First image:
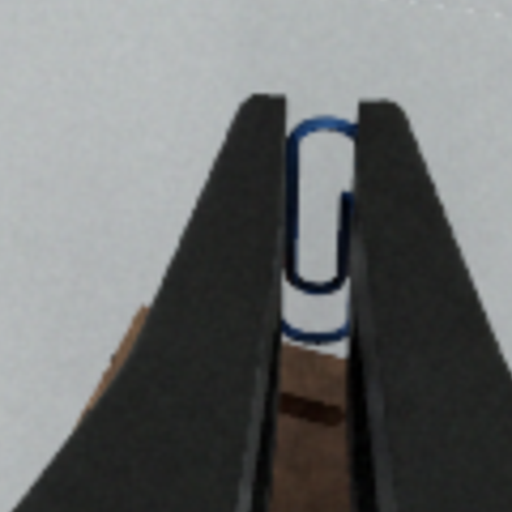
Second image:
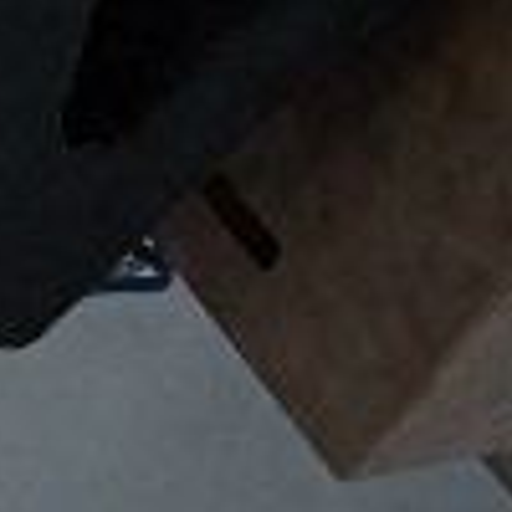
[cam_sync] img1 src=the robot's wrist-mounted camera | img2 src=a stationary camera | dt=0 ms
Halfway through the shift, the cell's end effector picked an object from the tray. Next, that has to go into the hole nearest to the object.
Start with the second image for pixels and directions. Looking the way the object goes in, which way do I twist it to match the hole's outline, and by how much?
Clockwise, 14°
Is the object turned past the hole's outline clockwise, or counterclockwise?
counterclockwise
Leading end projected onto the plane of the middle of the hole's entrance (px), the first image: (312, 373)
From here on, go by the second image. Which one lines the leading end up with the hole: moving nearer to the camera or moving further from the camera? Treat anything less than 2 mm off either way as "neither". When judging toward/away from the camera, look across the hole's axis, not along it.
Nearer
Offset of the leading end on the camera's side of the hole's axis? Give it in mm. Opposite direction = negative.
-3.3
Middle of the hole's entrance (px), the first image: (294, 406)
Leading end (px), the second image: (158, 258)
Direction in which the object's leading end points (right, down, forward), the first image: [-0.04, 0.78, 0.63]
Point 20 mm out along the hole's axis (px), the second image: (11, 231)
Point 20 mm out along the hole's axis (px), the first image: (299, 249)
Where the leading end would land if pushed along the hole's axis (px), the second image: (202, 254)
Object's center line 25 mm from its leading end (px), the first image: (320, 145)
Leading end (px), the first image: (314, 342)
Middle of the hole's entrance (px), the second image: (235, 215)
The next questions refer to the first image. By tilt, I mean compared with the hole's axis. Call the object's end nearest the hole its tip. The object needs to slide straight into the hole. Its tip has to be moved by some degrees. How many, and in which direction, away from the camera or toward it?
4 degrees, toward the camera.
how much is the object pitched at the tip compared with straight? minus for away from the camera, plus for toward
-4°
